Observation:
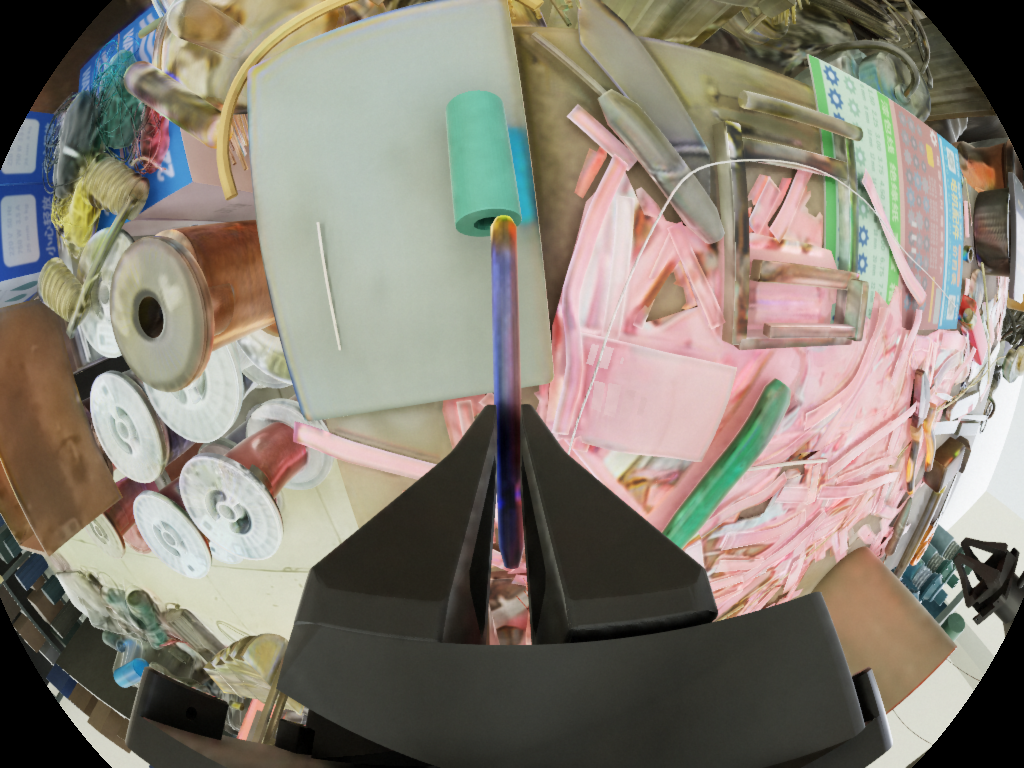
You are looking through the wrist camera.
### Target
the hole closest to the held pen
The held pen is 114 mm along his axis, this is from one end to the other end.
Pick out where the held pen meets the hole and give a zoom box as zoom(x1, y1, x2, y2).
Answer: zoom(440, 180, 560, 300)
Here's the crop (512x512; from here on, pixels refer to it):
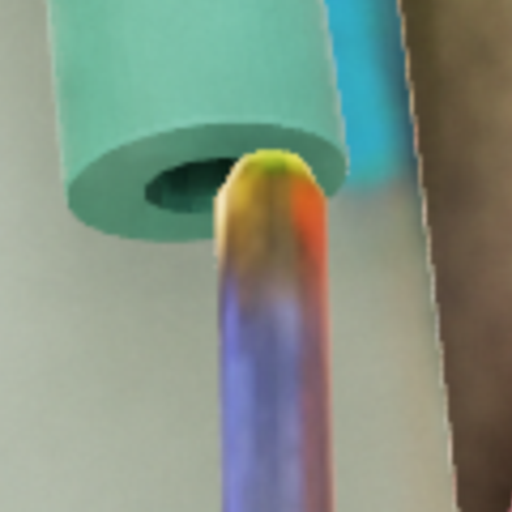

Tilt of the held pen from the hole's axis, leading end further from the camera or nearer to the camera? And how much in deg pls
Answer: Nearer, 0.5 deg

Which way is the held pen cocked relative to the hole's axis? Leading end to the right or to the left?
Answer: Right

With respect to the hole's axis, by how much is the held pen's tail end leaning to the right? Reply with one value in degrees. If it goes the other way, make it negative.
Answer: -5.8

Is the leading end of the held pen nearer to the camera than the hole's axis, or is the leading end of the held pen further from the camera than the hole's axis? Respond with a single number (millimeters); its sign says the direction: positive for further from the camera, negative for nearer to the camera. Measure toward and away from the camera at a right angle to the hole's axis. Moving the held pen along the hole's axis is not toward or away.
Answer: -4

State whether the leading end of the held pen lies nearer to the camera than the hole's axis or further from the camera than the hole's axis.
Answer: Nearer
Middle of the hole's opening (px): (207, 186)
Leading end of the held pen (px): (270, 164)
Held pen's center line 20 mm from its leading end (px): (275, 410)
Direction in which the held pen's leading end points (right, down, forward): [-0.02, -1.00, 0.00]

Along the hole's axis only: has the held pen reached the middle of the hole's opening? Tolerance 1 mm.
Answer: Yes
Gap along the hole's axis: 1 mm
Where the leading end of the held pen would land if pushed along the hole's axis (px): (268, 154)
